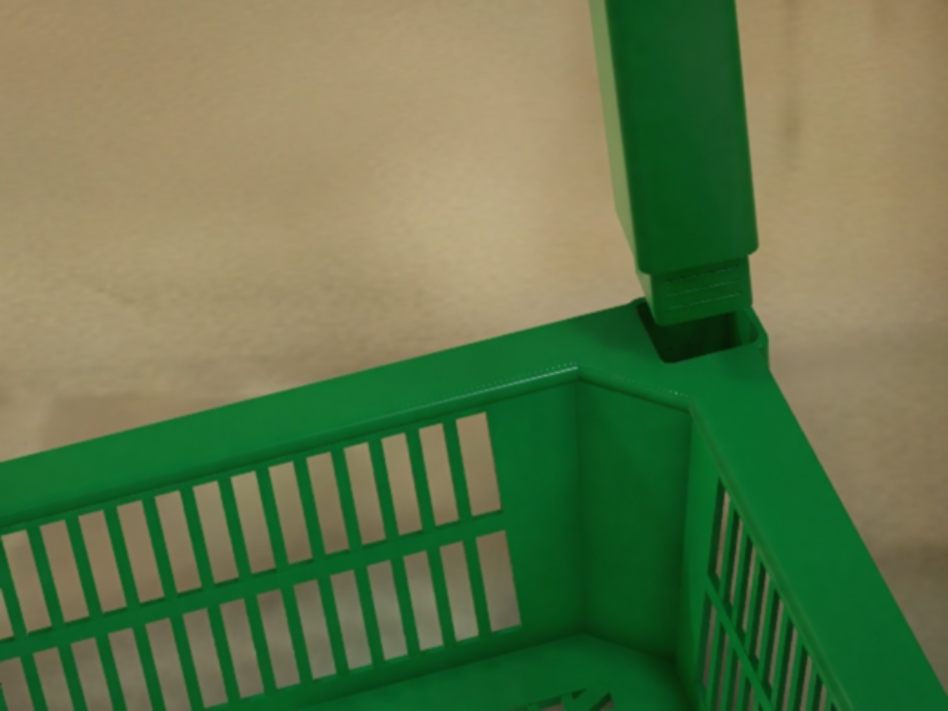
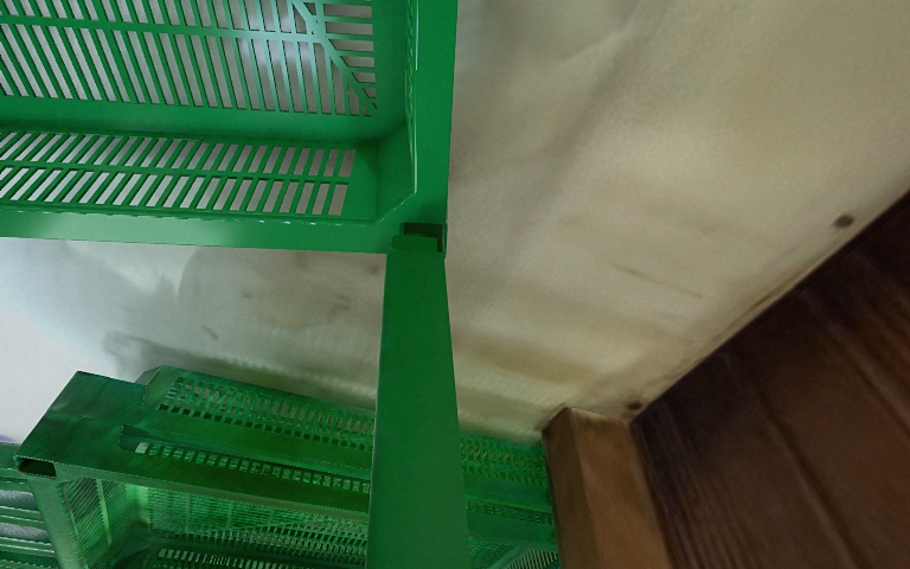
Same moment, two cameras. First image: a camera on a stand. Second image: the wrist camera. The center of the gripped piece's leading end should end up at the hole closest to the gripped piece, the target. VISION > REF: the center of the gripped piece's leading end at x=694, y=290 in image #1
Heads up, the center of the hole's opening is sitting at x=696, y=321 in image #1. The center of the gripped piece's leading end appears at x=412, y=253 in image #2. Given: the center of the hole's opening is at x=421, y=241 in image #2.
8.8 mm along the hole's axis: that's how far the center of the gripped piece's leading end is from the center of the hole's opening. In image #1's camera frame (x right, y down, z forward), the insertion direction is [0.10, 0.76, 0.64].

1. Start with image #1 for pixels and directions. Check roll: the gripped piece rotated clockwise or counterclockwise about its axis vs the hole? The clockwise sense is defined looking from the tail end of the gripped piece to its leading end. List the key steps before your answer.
Across its leading end, its midline runs from x=646, y=300 to x=743, y=279
Matched to the hole, that would run from x=647, y=302 to x=742, y=277
So it's rolled about 5° clockwise
Answer: clockwise
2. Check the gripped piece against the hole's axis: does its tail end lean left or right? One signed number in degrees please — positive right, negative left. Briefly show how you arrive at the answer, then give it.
Leading end at x=694, y=290
50 mm back along its center line: x=663, y=14
If it were straight, that would be at x=675, y=25
The difference has a component of 10.6 px left
At about 6.85 px/mm, that's 10.6 / 6.85 = 1.5 mm
Its tail end leans asin(1.5 / 50) = 2° that way, so its leading end points right
Answer: -2
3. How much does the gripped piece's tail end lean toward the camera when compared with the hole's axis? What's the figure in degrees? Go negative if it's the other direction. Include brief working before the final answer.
If it were straight, the gripped piece would be seen about 51° from end-on
It's seen about 54° from end-on
Its tail end leans 54 - 51 = 3° away from the camera, so its leading end points toward the camera
Answer: -3
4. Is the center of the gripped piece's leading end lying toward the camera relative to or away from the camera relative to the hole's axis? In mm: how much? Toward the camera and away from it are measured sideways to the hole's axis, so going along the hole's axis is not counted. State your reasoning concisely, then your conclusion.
Image #1: leading end at x=694, y=290, hole at x=696, y=321
Image #2: leading end at x=412, y=253, hole at x=421, y=241
Let g be the gap along the axis, d the offset away from image #1's camera, and s the offset to the right in image #1
s ≈ 0.1 mm
In image #1 it looks 5.0 mm out along the axis: 0.77 g + 0.64 d = 5.0
In image #2 it looks -2.8 mm across the axis (right is positive): 0.98 d - 0.21 s = -2.8
Solving: g = 8.9 mm, d = -2.8 mm
Answer: toward, 2.8 mm
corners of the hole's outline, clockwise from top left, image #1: x=633, y=304, x=728, y=280, x=761, y=339, x=663, y=365
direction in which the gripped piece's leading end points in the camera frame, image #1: [0.13, 0.80, 0.59]
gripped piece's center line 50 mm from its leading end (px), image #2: x=413, y=359
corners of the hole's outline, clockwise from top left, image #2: x=399, y=222, x=444, y=224, x=442, y=259, x=400, y=257
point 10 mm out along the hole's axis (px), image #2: x=420, y=257
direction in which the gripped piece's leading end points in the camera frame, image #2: [-0.07, -0.64, 0.76]
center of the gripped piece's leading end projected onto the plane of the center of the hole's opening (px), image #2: x=414, y=239
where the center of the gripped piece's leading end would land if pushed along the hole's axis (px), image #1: x=698, y=333
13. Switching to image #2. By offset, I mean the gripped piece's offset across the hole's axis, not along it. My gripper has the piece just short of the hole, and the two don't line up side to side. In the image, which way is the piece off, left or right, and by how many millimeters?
Left, 2.8 mm
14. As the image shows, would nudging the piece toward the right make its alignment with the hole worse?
No
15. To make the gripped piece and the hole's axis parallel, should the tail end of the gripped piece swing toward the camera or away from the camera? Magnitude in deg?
away, 1°
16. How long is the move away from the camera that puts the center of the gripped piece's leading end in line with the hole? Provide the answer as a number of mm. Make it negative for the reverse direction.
0.5
